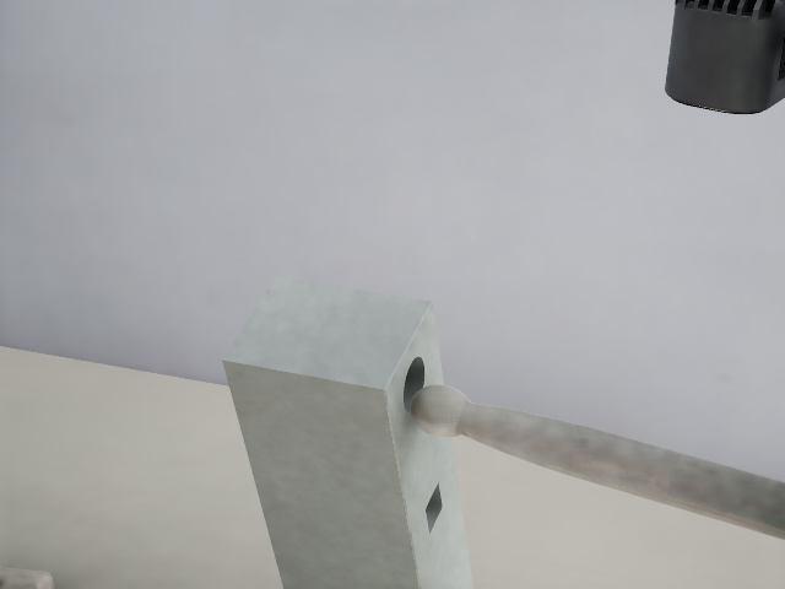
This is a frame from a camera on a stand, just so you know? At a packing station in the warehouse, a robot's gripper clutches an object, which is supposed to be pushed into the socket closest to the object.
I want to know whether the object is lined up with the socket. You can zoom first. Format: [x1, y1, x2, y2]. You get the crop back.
[340, 280, 580, 520]
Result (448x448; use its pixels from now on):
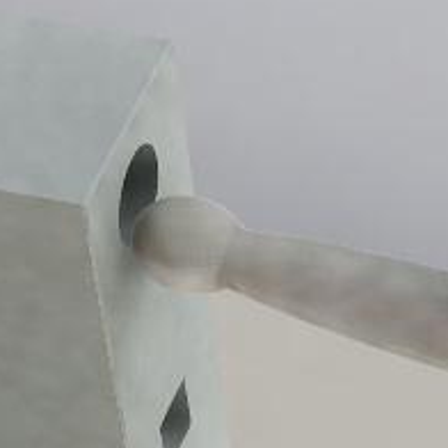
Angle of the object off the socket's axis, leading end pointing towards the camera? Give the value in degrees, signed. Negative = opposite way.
-4
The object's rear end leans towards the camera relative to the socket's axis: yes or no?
yes
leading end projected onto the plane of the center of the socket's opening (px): x=131, y=228
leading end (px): x=134, y=228
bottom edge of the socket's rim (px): x=129, y=249
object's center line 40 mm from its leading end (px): x=376, y=299
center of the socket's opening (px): x=138, y=196
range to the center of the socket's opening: 43.7 cm
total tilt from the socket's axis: 7 deg
